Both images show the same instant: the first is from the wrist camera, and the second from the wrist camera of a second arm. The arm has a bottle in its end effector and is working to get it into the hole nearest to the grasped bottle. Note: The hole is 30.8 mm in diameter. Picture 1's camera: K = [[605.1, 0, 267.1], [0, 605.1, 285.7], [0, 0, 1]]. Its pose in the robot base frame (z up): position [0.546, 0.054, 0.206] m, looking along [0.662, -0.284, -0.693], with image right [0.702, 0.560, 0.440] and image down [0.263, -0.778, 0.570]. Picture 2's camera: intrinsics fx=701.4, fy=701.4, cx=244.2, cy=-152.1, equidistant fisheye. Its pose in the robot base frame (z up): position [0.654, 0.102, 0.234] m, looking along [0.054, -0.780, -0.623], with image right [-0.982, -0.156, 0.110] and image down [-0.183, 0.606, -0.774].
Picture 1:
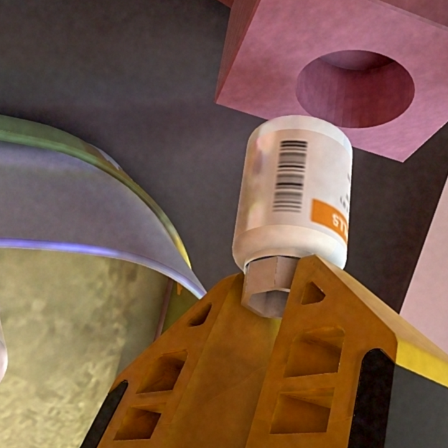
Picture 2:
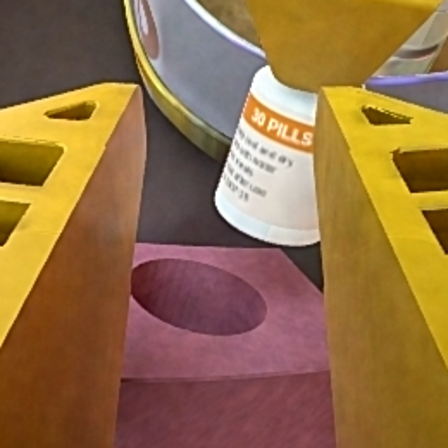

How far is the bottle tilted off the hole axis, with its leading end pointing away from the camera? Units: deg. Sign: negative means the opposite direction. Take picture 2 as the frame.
3
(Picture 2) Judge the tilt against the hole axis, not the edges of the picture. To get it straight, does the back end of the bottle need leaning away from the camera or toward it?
Away from the camera
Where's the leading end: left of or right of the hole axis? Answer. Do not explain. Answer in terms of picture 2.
right
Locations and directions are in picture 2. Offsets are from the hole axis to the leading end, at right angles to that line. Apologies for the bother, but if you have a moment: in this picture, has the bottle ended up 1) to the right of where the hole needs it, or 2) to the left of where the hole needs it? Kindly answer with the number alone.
1
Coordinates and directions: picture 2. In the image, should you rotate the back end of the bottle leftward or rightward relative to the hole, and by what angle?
Leftward, 2°
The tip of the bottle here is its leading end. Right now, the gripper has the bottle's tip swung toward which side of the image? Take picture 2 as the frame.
Left
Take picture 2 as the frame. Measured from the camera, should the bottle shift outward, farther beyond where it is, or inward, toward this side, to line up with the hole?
Inward
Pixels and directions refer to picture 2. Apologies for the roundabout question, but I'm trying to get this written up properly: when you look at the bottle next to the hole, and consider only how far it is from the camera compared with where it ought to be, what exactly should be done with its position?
Move it closer to the camera
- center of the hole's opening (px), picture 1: [353, 92]
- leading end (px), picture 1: [299, 147]
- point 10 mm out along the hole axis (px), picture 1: [350, 124]
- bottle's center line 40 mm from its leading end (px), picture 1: [284, 296]
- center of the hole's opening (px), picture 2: [197, 294]
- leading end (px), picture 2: [270, 216]
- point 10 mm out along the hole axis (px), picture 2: [209, 257]
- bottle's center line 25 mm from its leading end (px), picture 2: [306, 116]
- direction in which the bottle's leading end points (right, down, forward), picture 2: [-0.29, 0.96, -0.03]
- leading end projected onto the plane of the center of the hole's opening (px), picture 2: [246, 291]
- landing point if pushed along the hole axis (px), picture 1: [308, 80]
